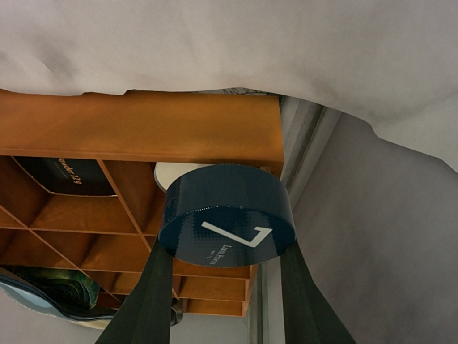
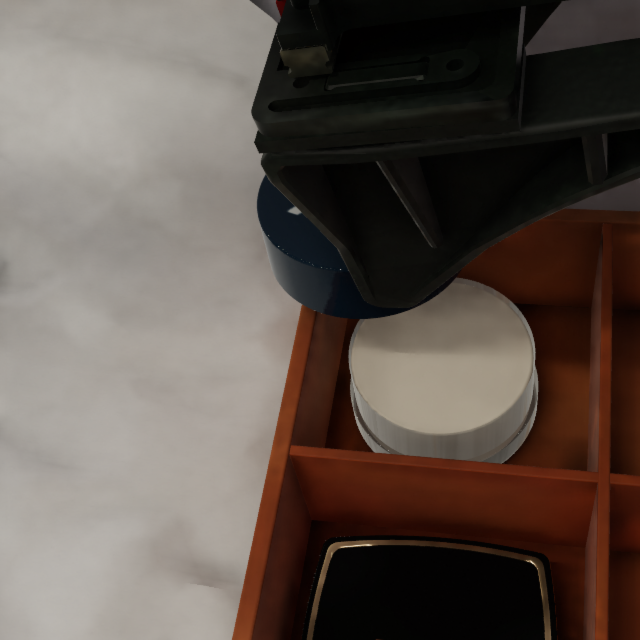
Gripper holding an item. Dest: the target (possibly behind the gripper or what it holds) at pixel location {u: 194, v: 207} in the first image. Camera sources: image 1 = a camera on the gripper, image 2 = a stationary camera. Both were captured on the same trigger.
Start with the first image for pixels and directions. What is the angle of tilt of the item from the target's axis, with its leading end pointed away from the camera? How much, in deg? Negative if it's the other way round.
1.5
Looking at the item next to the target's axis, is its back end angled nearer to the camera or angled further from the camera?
nearer
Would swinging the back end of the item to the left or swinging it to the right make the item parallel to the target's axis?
left
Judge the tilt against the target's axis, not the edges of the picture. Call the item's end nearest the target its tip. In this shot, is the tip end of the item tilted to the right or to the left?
It's tilted to the left.
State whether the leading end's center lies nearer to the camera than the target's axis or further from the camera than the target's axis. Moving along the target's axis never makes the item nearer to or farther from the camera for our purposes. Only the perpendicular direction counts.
nearer
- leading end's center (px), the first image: (226, 204)
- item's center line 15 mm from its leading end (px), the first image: (227, 232)
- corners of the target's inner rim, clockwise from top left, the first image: (100, 158), (273, 166), (257, 240), (142, 234)
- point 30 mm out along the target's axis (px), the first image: (186, 257)
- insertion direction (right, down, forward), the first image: [0.06, -0.78, 0.63]
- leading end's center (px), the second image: (368, 240)
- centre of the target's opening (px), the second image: (454, 328)
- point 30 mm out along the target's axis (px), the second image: (450, 264)
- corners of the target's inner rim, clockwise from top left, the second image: (336, 211), (604, 222), (599, 472), (289, 445)
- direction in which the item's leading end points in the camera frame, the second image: [0.14, 0.63, 0.77]
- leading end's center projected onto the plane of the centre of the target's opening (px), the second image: (373, 267)
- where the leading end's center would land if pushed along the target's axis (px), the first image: (228, 182)
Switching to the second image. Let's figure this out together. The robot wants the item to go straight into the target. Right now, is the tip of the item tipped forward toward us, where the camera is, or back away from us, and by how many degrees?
Forward toward us, 4.7 degrees.
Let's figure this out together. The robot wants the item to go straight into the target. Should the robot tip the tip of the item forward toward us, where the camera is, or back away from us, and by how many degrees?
Back away from us, 4.7 degrees.
